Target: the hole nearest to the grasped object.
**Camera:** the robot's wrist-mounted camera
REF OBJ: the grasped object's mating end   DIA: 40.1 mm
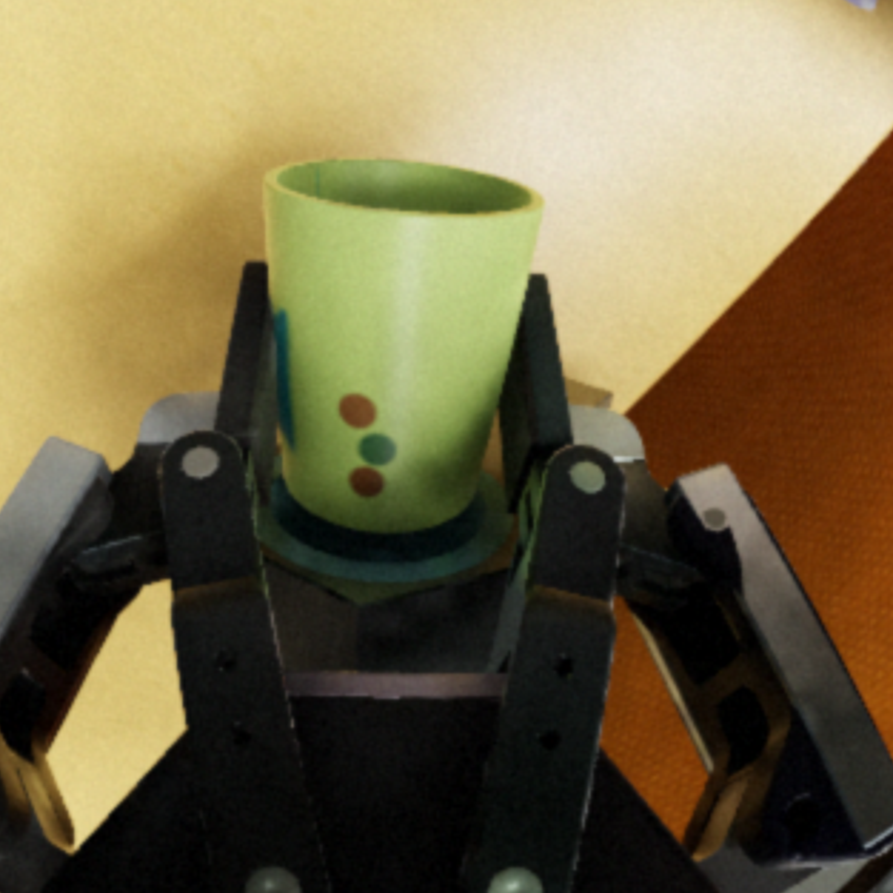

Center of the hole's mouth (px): (377, 499)
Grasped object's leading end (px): (380, 478)
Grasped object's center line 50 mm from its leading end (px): (402, 215)
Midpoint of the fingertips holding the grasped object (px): (392, 299)
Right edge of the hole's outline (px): (486, 507)
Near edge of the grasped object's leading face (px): (375, 535)
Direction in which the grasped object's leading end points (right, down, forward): [-0.07, 0.87, 0.48]
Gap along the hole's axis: 3 mm
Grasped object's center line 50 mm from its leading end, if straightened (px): (400, 211)
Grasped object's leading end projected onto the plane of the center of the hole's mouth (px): (378, 494)
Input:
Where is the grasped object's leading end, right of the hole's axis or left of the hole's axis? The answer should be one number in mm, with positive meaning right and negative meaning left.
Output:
0
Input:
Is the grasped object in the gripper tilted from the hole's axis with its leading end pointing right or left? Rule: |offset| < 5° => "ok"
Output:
ok
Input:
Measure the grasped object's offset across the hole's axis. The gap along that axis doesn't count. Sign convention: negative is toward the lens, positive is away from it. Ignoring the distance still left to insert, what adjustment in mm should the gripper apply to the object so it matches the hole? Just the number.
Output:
-2
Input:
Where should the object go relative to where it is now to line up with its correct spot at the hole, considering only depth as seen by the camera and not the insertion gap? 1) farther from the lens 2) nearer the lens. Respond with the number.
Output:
2
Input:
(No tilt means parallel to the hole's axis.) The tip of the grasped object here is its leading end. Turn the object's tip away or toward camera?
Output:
toward
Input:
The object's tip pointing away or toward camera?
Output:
away
